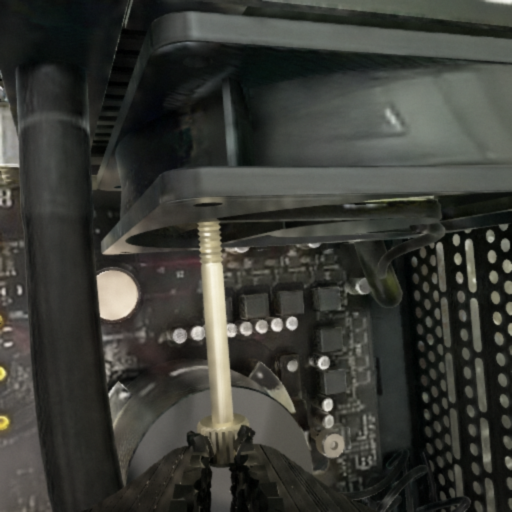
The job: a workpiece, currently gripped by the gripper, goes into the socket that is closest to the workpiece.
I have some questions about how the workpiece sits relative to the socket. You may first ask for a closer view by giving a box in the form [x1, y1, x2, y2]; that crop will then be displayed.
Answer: [40, 130, 320, 410]
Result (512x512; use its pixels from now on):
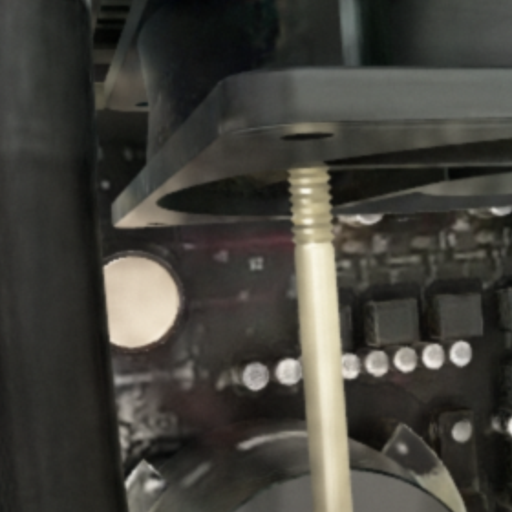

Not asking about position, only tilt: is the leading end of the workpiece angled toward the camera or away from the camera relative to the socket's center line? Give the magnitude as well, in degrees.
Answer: Toward, 3 deg
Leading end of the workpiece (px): (307, 162)
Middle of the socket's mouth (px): (306, 136)
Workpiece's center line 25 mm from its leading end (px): (329, 469)
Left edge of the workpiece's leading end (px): (286, 163)
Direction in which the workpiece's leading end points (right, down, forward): [-0.07, -1.00, -0.04]
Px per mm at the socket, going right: 12.7
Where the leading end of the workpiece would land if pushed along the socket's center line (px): (306, 138)
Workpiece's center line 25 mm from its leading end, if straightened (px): (330, 473)
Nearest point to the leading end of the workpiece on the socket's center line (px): (308, 160)
